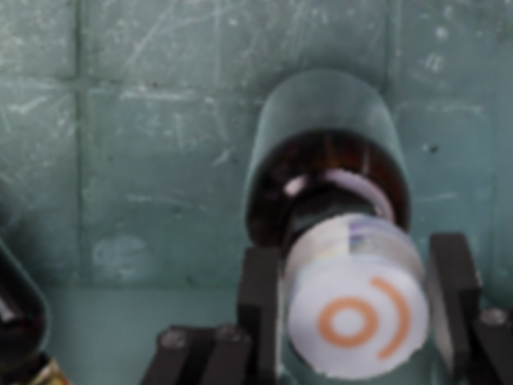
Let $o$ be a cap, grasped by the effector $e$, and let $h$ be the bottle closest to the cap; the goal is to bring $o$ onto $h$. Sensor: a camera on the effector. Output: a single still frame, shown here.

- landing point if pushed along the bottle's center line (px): [349, 257]
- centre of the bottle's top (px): [338, 265]
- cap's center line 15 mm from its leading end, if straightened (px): [356, 308]
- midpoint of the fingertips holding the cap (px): [354, 270]
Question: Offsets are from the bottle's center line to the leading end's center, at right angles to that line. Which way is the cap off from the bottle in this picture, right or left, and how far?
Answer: Right, 3 mm
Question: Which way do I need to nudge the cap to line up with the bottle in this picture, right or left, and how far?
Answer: Left, 3 mm
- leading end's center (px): [352, 279]
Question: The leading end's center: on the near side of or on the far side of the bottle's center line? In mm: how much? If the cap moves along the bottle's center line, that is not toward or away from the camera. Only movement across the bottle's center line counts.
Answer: 2 mm to the near side
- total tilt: 0°
